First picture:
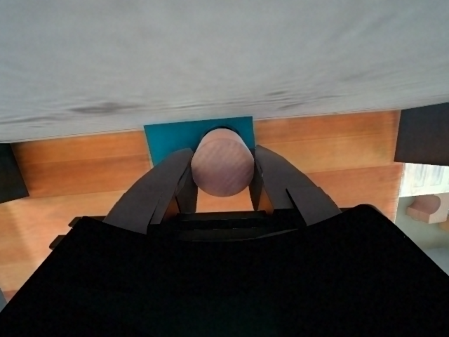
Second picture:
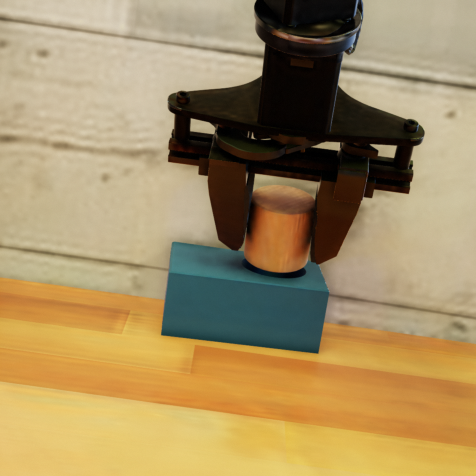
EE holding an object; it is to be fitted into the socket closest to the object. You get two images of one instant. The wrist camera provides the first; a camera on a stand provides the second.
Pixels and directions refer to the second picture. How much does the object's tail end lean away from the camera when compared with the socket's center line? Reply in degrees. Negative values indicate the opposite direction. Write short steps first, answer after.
If it were straight, the object would be seen about 73° from end-on
It's seen about 61° from end-on
Its tail end leans 73 - 61 = 12° nearer to the camera, so its leading end points further from the camera
So: -12
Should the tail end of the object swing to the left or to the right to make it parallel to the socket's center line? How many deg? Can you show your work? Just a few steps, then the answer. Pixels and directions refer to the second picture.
Leading end at (275, 257)
20 mm back along its center line: (281, 217)
If it were straight, that would be at (282, 214)
The difference has a component of 0.9 px to the left
At about 2.28 px/mm, that's 0.9 / 2.28 = 0.4 mm
Its tail end leans asin(0.4 / 20) = 1° that way, so its leading end points to the right
So: 1° right
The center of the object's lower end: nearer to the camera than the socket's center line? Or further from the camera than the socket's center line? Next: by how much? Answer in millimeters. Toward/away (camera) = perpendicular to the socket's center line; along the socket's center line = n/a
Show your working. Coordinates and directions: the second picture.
Leading end at (275, 257), socket at (273, 266)
Gap along the axis ≈ 5.6 mm
Pushed straight in, it lands at (273, 268)
Its miss has a component of 1.9 px nearer to the camera
Scale that way ≈ 0.67 px/mm
Offset = 1.9 / 0.67 = 2.8 mm
So: 2.8 mm nearer
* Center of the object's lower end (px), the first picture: (222, 151)
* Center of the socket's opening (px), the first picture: (221, 146)
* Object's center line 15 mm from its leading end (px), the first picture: (222, 160)
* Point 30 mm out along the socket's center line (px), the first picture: (223, 150)
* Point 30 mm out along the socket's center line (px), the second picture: (284, 203)
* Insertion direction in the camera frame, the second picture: [-0.14, 0.95, 0.28]
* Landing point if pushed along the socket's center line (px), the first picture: (221, 151)
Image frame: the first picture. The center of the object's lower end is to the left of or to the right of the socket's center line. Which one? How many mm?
0.2 mm right
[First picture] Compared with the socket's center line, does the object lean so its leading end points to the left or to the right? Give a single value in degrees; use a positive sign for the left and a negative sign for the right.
-1
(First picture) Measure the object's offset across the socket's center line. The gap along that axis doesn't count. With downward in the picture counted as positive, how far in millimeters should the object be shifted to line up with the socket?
-2.9 mm
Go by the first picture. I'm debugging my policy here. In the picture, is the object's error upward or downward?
Downward
